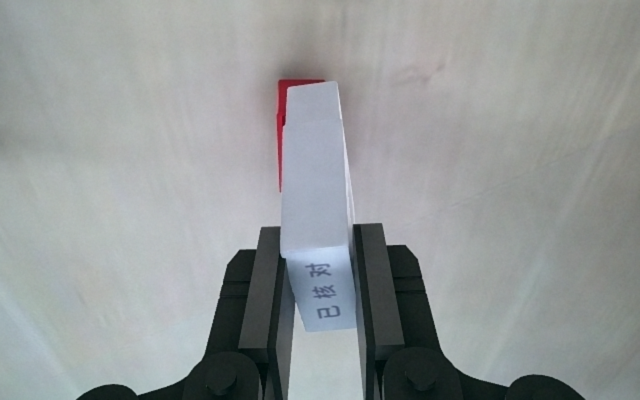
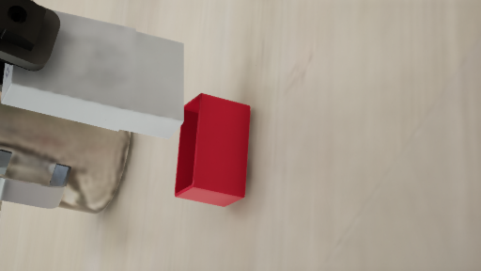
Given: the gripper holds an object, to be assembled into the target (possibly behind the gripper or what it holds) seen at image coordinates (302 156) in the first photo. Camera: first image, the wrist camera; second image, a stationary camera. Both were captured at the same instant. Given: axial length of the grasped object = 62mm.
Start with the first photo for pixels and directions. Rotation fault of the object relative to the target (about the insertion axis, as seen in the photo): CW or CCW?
CCW

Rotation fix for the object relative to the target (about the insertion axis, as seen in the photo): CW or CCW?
CW

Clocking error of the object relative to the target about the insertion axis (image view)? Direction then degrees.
CCW 10 deg

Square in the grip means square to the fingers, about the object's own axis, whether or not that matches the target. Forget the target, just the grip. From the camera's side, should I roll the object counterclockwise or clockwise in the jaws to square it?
clockwise

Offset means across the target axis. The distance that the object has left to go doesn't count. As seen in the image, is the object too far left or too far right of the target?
Too far right

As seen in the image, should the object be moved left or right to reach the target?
Left

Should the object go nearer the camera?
No

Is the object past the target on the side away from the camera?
No
